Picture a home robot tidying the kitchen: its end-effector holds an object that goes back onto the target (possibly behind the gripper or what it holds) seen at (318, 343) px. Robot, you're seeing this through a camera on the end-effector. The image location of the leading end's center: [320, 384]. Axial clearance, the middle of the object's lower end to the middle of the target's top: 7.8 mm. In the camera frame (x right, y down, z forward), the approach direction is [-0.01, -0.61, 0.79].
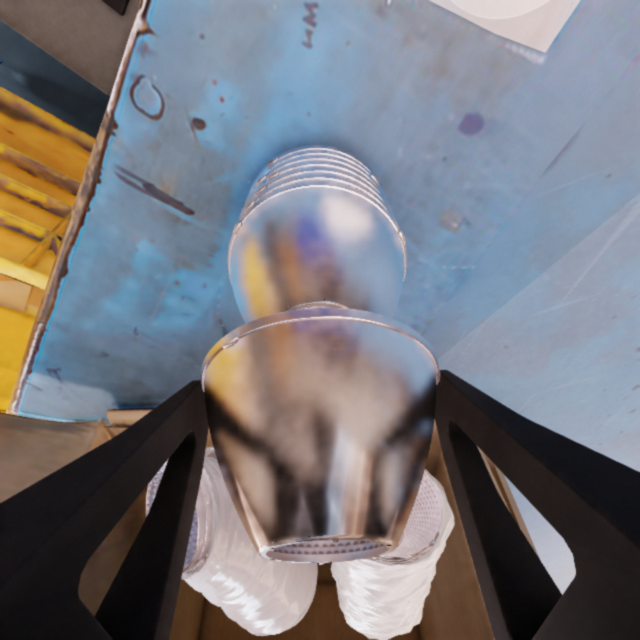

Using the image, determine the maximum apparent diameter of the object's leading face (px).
237
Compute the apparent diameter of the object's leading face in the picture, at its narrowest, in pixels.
125
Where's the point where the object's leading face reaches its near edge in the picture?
[320, 306]
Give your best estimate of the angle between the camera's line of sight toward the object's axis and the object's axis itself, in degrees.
60
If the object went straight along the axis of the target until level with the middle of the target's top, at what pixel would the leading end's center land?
[320, 366]
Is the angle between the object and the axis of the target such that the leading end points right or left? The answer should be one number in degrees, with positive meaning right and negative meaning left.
-1
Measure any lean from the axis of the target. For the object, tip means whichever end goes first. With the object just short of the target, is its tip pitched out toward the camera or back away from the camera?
Out toward the camera
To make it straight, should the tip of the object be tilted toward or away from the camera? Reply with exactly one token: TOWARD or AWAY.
AWAY
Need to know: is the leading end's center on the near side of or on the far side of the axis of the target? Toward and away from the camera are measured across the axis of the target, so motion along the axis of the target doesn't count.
Far side
